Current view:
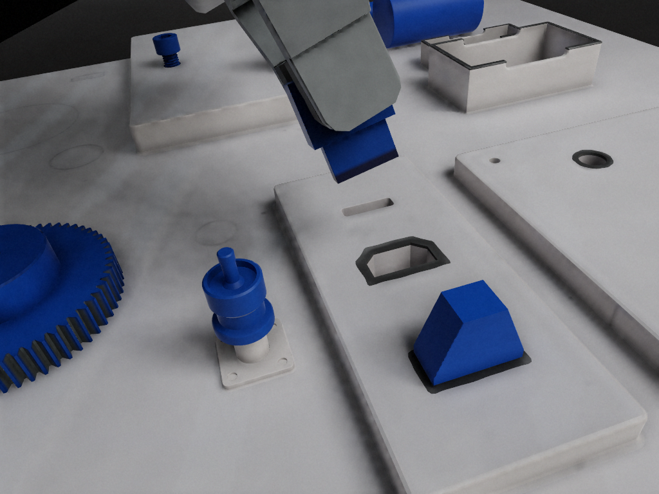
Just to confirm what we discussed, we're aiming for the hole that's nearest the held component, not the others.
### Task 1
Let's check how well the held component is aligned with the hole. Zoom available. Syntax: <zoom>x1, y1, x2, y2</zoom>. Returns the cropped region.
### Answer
<zoom>230, 70, 480, 320</zoom>
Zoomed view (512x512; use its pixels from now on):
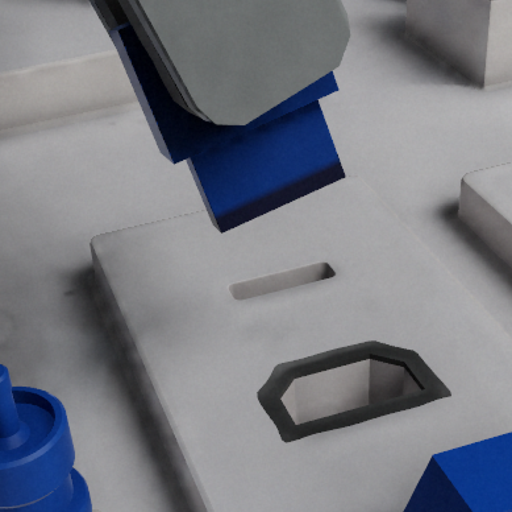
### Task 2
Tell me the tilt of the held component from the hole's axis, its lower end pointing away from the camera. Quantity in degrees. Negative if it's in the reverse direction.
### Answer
-15
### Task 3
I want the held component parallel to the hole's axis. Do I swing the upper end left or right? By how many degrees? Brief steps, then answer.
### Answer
Lower end at (276, 200)
10 mm back along its center line: (246, 123)
If it were straight, that would be at (272, 125)
The difference has a component of 26.8 px left
At about 8.42 px/mm, that's 26.8 / 8.42 = 3.2 mm
Its upper end leans asin(3.2 / 10) = 19° that way, so its lower end points right
Answer: 19 degrees right
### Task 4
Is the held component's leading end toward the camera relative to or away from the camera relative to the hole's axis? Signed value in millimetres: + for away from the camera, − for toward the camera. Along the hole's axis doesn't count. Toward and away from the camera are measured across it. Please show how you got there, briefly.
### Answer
Lower end at (276, 200), hole at (347, 384)
Gap along the axis ≈ 26.3 mm
Pushed straight in, it lands at (284, 366)
Its miss has a component of 19.5 px away from the camera
Scale that way ≈ 4.62 px/mm
Offset = 19.5 / 4.62 = 4.2 mm
Answer: 4.2
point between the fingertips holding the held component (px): (248, 98)
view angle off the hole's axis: 50 degrees
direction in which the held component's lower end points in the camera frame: [0.38, 0.86, 0.34]
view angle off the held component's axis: 77 degrees
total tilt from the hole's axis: 24 degrees
